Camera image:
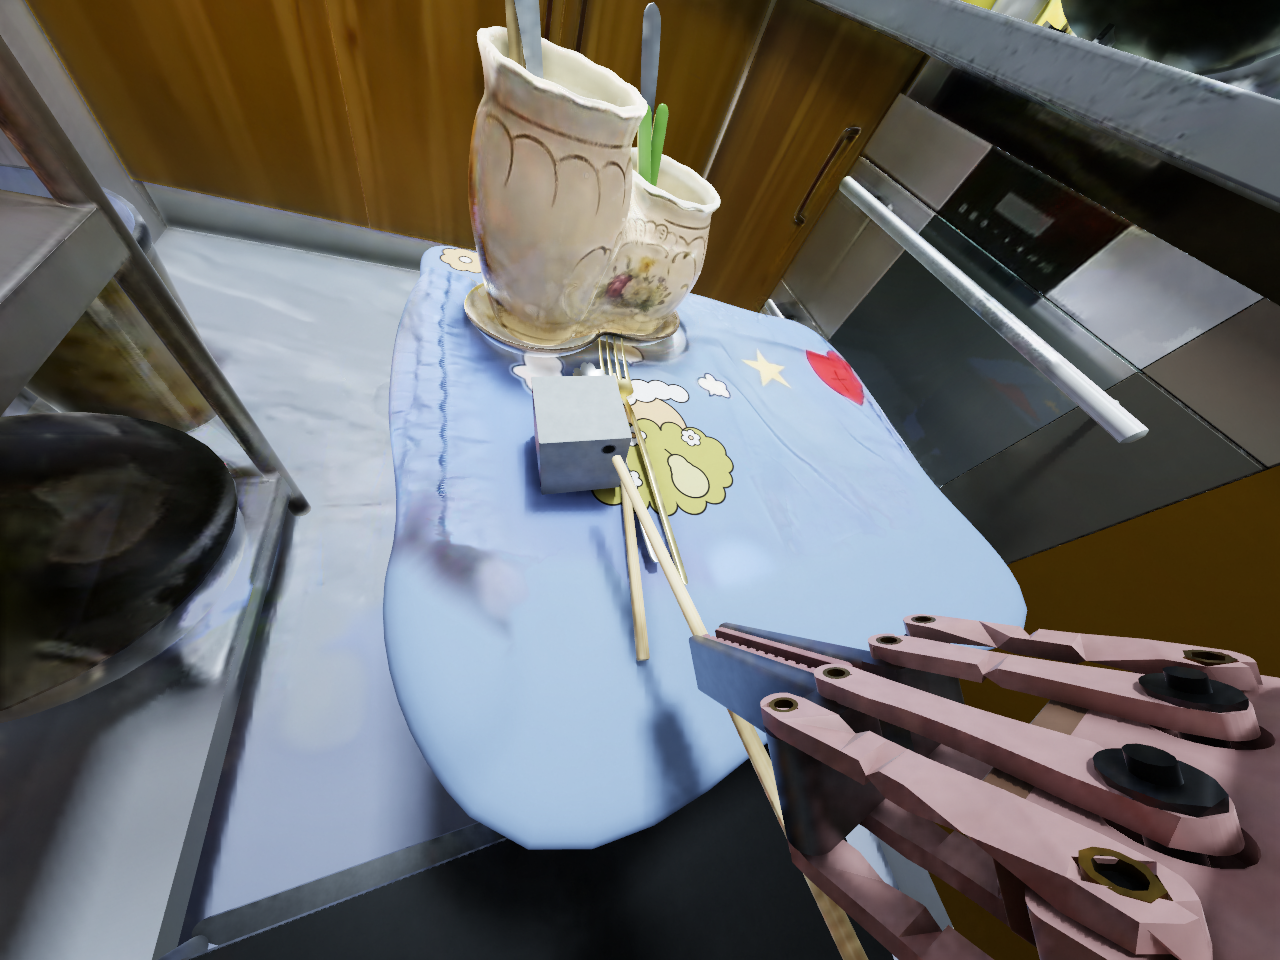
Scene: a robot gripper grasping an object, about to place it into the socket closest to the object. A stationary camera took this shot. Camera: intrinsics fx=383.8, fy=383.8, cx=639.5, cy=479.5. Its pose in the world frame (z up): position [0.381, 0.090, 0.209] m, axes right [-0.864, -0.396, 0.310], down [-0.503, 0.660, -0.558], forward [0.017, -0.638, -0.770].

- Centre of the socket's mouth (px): (608, 449)
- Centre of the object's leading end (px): (615, 457)
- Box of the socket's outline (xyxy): [602, 445, 614, 453]
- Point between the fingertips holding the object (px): (717, 657)
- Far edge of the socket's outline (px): (609, 453)
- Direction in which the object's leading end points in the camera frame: [-0.39, -0.78, 0.48]
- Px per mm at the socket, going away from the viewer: 1.1
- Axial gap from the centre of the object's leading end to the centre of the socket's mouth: 10.2 mm
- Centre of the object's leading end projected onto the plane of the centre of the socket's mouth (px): (612, 442)
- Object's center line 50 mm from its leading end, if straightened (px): (636, 542)
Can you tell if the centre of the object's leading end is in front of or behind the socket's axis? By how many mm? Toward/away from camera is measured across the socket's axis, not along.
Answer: In front, 5.5 mm
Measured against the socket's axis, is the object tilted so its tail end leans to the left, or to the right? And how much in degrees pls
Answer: Right, 10°
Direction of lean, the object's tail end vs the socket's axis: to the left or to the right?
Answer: Right
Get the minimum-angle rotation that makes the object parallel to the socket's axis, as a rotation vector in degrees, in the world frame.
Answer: [-2, -2, -9]
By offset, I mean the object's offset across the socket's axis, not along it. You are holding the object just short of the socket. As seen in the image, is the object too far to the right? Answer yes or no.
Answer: Yes
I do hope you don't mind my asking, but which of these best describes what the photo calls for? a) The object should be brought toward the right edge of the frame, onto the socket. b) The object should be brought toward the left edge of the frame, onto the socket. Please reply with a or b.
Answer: b
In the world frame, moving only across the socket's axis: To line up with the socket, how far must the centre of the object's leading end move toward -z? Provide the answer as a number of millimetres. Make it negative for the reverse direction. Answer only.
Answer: 6.1
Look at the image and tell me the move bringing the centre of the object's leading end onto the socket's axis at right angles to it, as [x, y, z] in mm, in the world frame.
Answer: [0.4, 0.3, -6.1]
